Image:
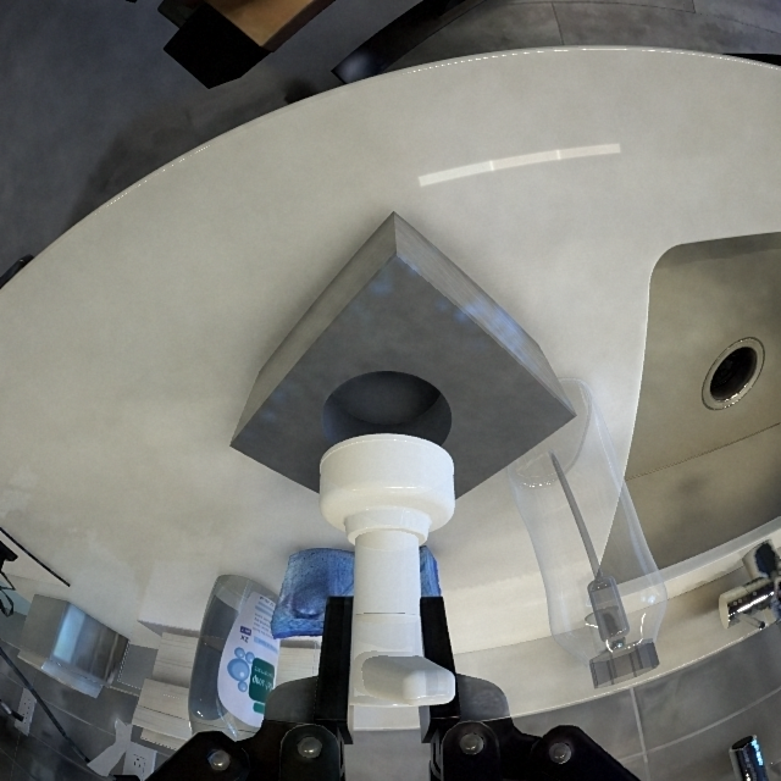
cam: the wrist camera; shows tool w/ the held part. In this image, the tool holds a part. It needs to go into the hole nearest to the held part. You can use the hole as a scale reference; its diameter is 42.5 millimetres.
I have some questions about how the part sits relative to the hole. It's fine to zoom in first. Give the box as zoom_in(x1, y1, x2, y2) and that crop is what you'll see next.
zoom_in(180, 311, 650, 781)
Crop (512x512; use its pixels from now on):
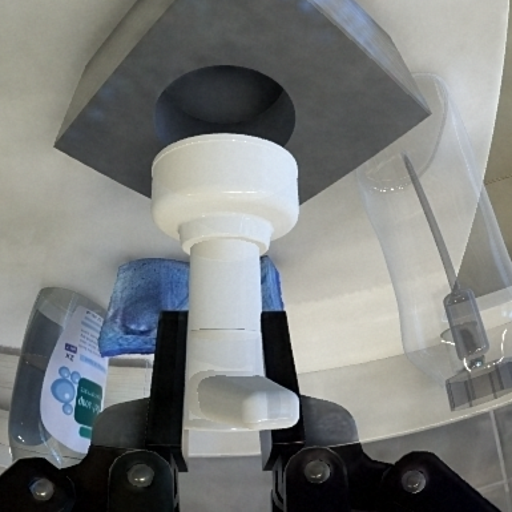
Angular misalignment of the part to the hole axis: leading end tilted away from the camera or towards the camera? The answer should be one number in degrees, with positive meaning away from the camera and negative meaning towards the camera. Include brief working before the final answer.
If it were straight, the part would be seen about 49° from end-on
It's seen about 62° from end-on
Its tail end leans 62 - 49 = 13° away from the camera, so its leading end points towards the camera
Answer: -13
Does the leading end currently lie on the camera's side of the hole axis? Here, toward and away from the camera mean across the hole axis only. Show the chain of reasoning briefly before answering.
Leading end at [224, 172], hole at [224, 123]
Gap along the axis ≈ 12.9 mm
Pushed straight in, it lands at [224, 141]
Its miss has a component of 17.9 px away from the camera
Scale that way ≈ 2.37 px/mm
Offset = 17.9 / 2.37 = 7.6 mm
Answer: no
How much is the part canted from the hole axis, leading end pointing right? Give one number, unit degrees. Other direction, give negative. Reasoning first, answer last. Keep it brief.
Leading end at [224, 172]
50 mm back along its center line: [223, 349]
If it were straight, that would be at [225, 339]
The difference has a component of 2.0 px left
At about 4.34 px/mm, that's 2.0 / 4.34 = 0.5 mm
Its tail end leans asin(0.5 / 50) = 1° that way, so its leading end points right
Answer: 1
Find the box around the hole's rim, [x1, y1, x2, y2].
[153, 65, 295, 170]
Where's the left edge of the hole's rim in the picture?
[153, 123]
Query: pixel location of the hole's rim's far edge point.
[224, 170]
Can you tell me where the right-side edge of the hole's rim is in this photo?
[295, 123]
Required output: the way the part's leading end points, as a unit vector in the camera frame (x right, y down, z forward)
[0.00, -0.77, 0.64]
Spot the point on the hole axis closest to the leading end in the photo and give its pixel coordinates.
[224, 155]
